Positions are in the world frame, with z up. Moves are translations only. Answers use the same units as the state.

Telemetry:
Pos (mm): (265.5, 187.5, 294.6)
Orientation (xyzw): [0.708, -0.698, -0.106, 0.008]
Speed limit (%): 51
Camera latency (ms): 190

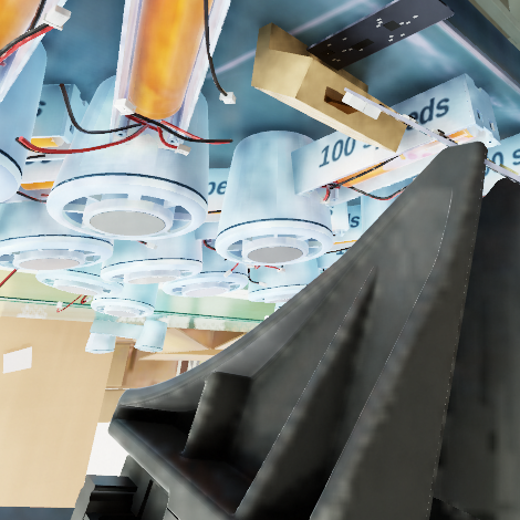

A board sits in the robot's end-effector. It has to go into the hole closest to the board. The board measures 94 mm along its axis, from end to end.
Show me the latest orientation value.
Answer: [0.708, -0.698, -0.106, 0.008]
